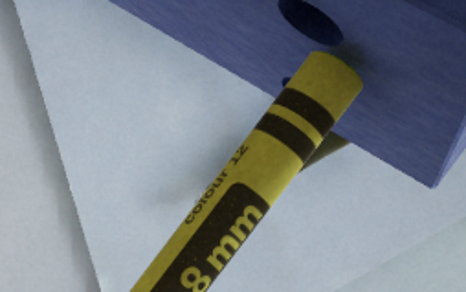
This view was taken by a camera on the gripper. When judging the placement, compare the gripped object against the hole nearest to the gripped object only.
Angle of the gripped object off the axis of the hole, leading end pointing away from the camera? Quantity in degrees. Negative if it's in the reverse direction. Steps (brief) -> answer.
Leading end at [337, 68]
30 mm back along its center line: [196, 253]
If it were straight, that would be at [200, 254]
The difference has a component of 1.0 px farther from the camera
At about 0.94 px/mm, that's 1.0 / 0.94 = 1.1 mm
Its tail end leans asin(1.1 / 30) = 2° that way, so its leading end points closer to the camera
Answer: -2
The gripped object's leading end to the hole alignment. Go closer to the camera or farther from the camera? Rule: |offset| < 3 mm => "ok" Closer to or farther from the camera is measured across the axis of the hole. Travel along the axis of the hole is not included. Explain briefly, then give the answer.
Leading end at [337, 68], hole at [310, 22]
Gap along the axis ≈ 2.2 mm
Pushed straight in, it lands at [348, 54]
Its miss has a component of 6.5 px farther from the camera
Scale that way ≈ 2.94 px/mm
Offset = 6.5 / 2.94 = 2.2 mm
Answer: ok
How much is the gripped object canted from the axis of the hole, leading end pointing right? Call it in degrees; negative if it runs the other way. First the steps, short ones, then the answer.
Leading end at [337, 68]
30 mm back along its center line: [196, 253]
If it were straight, that would be at [200, 254]
The difference has a component of 3.9 px left
At about 7.66 px/mm, that's 3.9 / 7.66 = 0.5 mm
Its tail end leans asin(0.5 / 30) = 1° that way, so its leading end points right
Answer: 1
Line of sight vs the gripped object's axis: 73°
